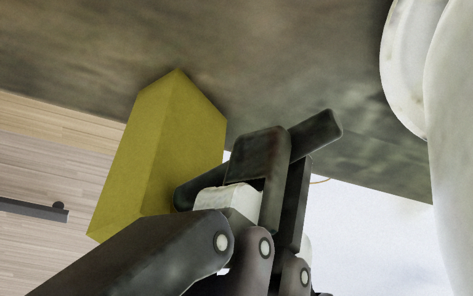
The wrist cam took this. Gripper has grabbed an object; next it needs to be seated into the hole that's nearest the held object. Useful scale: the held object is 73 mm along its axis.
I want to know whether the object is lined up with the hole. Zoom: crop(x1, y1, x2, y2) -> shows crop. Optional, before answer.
crop(120, 140, 230, 250)
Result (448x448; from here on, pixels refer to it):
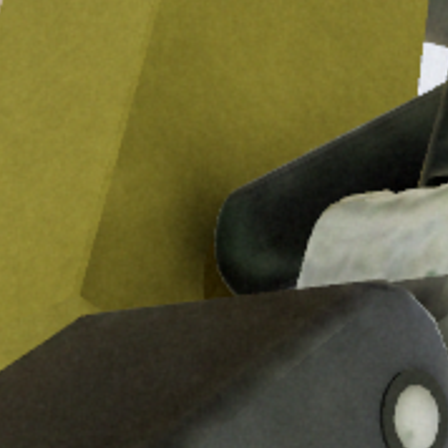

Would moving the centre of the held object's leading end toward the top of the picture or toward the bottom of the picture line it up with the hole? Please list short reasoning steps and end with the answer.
Leading end at (240, 252), hole at (248, 292)
Gap along the axis ≈ 1.1 mm
Pushed straight in, it lands at (232, 256)
Its miss has a component of 40.1 px toward the top of the picture
Scale that way ≈ 9.94 px/mm
Offset = 40.1 / 9.94 = 4.0 mm
Answer: down

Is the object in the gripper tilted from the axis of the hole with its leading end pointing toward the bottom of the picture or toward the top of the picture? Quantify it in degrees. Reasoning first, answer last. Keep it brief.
Leading end at (240, 252)
20 mm back along its center line: (393, 174)
If it were straight, that would be at (398, 187)
The difference has a component of 13.0 px toward the top of the picture
At about 10.52 px/mm, that's 13.0 / 10.52 = 1.2 mm
Its tail end leans asin(1.2 / 20) = 3° that way, so its leading end points toward the bottom of the picture
Answer: 3° down

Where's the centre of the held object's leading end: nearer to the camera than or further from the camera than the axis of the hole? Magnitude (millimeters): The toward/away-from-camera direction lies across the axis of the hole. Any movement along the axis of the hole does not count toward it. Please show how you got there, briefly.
Leading end at (240, 252), hole at (248, 292)
Gap along the axis ≈ 1.1 mm
Pushed straight in, it lands at (232, 256)
Its miss has a component of 2.0 px nearer to the camera
Scale that way ≈ 6.08 px/mm
Offset = 2.0 / 6.08 = 0.3 mm
Answer: 0.3 mm nearer

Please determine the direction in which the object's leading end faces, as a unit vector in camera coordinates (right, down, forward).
[-0.79, 0.43, 0.43]

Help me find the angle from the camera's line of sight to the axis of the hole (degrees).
53

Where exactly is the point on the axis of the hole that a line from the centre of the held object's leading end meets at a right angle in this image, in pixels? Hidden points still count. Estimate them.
(256, 289)
